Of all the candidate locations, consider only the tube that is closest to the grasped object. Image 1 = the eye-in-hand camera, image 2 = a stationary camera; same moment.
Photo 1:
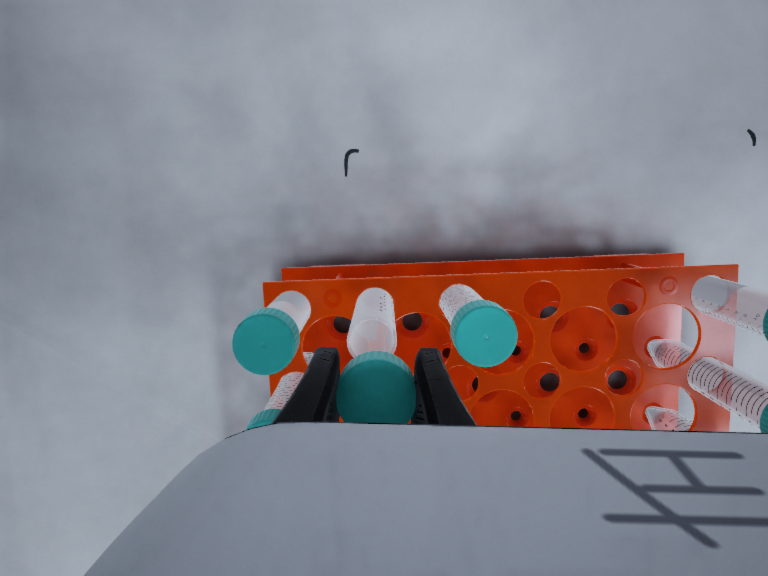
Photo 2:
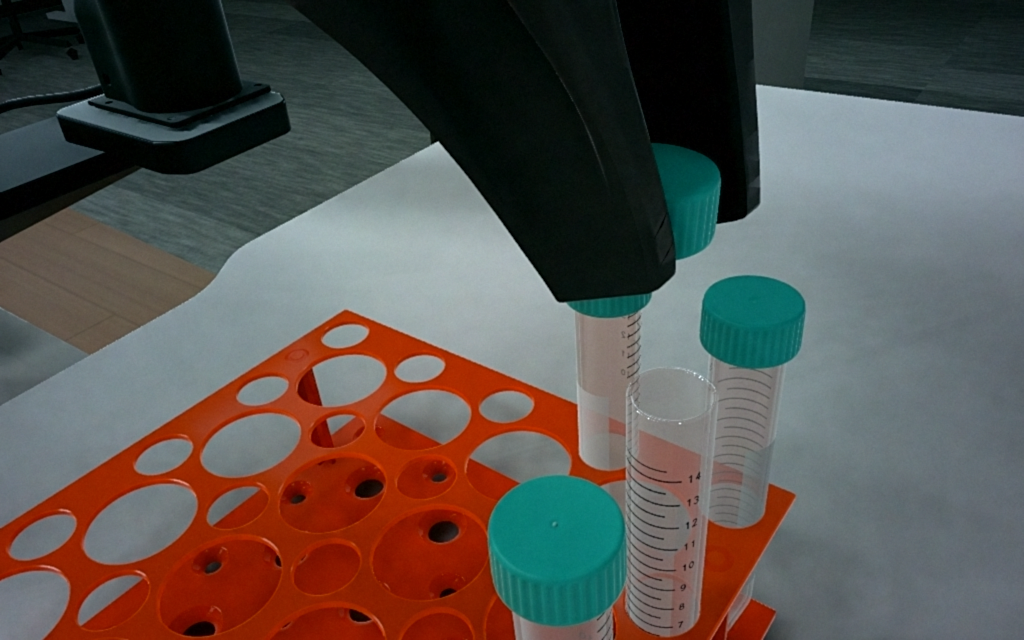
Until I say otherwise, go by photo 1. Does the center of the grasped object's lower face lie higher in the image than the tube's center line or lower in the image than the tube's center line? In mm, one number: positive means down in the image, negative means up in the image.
4.9

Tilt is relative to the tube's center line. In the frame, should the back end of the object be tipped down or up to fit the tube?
down

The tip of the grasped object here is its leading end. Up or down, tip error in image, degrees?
Down 3°

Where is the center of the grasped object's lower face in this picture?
(376, 388)

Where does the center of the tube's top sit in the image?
(371, 341)

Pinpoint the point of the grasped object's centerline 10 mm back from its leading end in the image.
(376, 399)

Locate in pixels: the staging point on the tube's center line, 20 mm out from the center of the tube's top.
(370, 358)

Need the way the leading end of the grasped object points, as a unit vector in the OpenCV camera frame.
[0.00, -0.10, 1.00]

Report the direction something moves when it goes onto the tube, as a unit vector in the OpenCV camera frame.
[0.00, -0.16, 0.99]

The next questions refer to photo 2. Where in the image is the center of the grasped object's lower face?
(646, 228)

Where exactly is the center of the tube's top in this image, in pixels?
(671, 394)

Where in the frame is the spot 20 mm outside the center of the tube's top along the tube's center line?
(676, 302)

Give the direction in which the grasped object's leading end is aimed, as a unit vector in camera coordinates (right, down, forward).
[0.03, 0.81, 0.58]

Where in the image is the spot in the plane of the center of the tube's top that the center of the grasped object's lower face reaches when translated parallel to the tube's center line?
(643, 390)

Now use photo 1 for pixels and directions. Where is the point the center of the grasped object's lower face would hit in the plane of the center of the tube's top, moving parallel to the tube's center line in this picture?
(377, 355)
